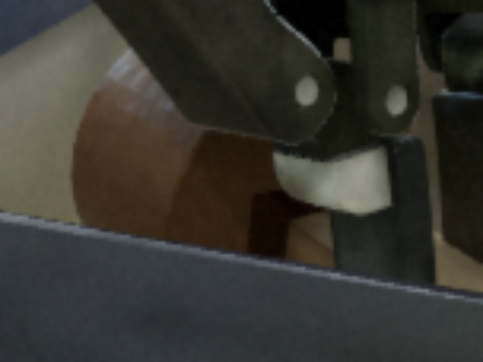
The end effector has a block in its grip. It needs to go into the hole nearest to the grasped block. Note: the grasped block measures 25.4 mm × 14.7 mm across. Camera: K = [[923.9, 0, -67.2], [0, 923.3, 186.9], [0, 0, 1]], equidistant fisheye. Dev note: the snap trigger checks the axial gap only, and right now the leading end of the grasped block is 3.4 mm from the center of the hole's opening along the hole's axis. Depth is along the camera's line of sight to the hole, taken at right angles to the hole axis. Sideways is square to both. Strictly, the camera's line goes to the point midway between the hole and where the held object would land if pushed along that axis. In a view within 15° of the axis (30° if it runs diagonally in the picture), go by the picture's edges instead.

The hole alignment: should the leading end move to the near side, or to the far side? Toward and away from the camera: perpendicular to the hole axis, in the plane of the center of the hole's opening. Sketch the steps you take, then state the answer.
Leading end at (330, 237), hole at (299, 219)
Gap along the axis ≈ 3.4 mm
Pushed straight in, it lands at (321, 231)
Its miss has a component of 24.5 px to the far side
Scale that way ≈ 3.1 px/mm
Offset = 24.5 / 3.1 = 7.9 mm
Final answer: near side
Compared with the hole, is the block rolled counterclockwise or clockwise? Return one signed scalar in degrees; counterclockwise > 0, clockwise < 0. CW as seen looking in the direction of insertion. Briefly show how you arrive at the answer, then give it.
Across its leading end, its midline runs from (327, 266) to (333, 206)
Matched to the hole, that would run from (325, 267) to (335, 206)
So it's rolled about 3° counterclockwise
Final answer: 3
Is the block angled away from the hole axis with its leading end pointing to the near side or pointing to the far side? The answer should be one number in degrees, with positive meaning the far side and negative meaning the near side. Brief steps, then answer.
Leading end at (330, 237)
10 mm back along its center line: (359, 256)
If it were straight, that would be at (359, 256)
The difference has a component of 0.5 px to the far side
At about 2.97 px/mm, that's 0.5 / 2.97 = 0.2 mm
Its back end leans asin(0.2 / 10) = 1° that way, so its leading end points to the near side
Final answer: -1
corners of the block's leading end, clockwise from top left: (288, 219), (376, 194), (368, 253), (282, 280)
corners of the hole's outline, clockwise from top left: (252, 194), (350, 175), (341, 242), (245, 265)
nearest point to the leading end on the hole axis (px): (308, 225)
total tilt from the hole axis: 1 degree
